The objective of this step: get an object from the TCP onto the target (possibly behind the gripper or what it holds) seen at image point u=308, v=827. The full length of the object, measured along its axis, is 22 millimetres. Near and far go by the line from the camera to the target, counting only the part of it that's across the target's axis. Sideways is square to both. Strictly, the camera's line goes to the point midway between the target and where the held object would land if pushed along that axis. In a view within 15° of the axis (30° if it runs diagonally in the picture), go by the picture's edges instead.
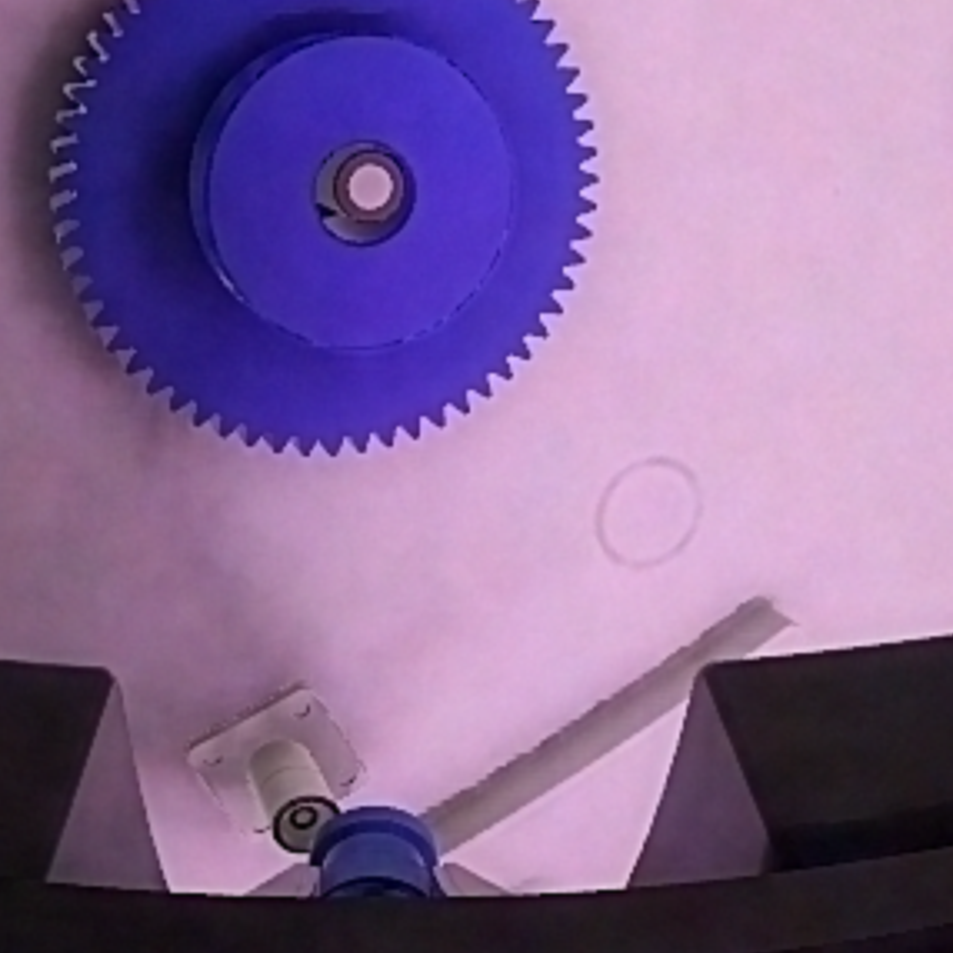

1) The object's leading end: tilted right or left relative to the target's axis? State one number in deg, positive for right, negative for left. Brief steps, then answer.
Leading end at [373, 854]
10 mm back along its center line: [373, 901]
If it were straight, that would be at [398, 898]
The difference has a component of 23.3 px left
At about 9.19 px/mm, that's 23.3 / 9.19 = 2.5 mm
Its rear end leans asin(2.5 / 10) = 14° that way, so its leading end points right
Final answer: 14
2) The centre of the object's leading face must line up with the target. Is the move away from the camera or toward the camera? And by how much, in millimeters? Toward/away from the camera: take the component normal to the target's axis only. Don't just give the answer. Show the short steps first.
Leading end at [373, 854], target at [308, 827]
Gap along the axis ≈ 3.0 mm
Pushed straight on, it lands at [366, 841]
Its miss has a component of 37.2 px away from the camera
Scale that way ≈ 6.76 px/mm
Offset = 37.2 / 6.76 = 5.5 mm
Final answer: toward, 5.5 mm
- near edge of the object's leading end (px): [350, 806]
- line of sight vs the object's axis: 33 degrees
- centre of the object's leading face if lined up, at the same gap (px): [314, 839]
